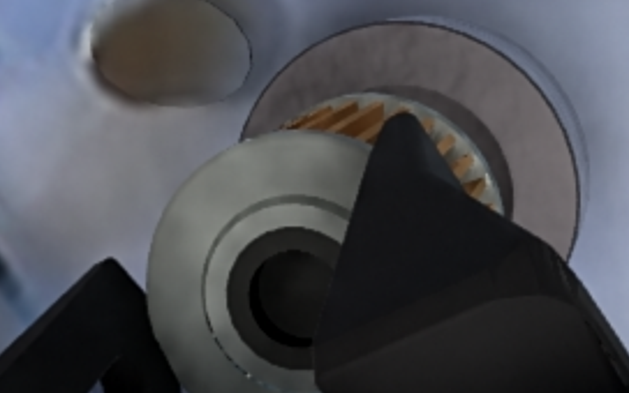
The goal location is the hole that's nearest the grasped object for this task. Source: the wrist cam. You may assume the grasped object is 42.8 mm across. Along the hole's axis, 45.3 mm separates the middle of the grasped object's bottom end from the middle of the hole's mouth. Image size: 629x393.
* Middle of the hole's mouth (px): (399, 198)
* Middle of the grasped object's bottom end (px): (371, 224)
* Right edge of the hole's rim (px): (514, 203)
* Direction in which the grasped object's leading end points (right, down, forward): [0.26, -0.14, 0.95]
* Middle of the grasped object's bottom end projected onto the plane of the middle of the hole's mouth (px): (420, 183)
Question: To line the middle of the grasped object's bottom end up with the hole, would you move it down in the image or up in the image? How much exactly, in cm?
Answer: Down, 0.3 cm
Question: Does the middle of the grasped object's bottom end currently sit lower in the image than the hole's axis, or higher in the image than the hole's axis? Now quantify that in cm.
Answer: Higher, 0.3 cm
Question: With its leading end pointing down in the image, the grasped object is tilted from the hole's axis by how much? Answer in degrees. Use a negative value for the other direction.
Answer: -1
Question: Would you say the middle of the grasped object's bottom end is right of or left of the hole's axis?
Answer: Right
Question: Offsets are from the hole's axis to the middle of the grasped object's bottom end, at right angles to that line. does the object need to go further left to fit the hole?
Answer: yes
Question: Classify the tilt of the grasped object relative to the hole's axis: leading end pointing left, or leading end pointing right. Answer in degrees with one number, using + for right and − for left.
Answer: -1
